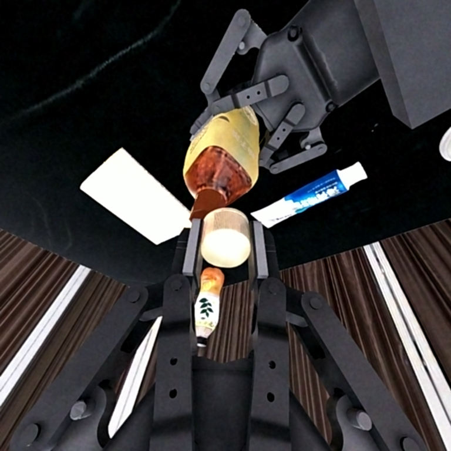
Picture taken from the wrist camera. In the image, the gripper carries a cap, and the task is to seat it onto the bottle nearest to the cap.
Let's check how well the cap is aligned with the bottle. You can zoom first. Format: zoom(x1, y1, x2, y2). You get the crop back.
zoom(160, 170, 280, 290)
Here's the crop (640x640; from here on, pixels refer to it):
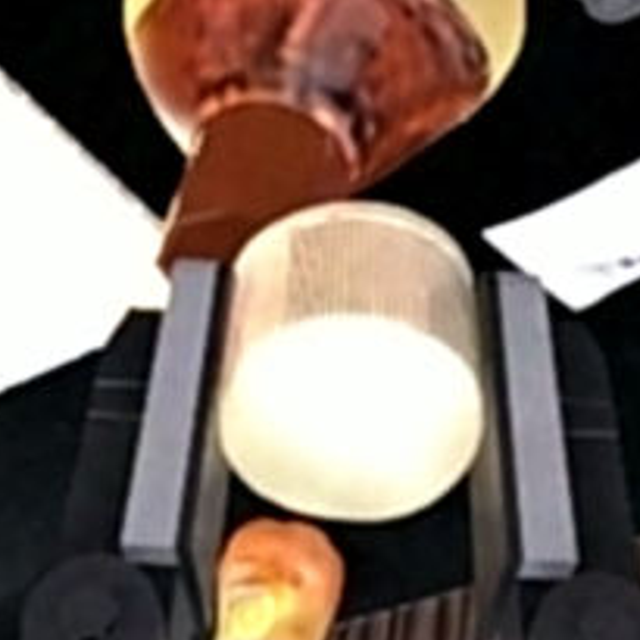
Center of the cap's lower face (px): (352, 299)
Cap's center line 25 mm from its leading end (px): (349, 425)
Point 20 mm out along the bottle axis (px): (210, 389)
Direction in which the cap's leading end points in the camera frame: [0.02, -0.55, 0.84]
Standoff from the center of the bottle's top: 5 mm
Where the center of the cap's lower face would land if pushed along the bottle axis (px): (356, 273)
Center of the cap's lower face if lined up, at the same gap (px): (235, 297)

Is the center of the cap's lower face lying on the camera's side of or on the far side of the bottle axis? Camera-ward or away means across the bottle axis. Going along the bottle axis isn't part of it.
Camera's side

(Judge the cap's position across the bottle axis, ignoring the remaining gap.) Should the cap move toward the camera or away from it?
away

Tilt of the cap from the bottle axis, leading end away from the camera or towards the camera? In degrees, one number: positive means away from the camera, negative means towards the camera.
15

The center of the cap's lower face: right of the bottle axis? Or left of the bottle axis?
Right

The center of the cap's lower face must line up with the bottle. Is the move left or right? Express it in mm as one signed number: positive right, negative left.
-15

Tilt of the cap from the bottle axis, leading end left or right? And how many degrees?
Left, 3°

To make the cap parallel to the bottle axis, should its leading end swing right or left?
Right
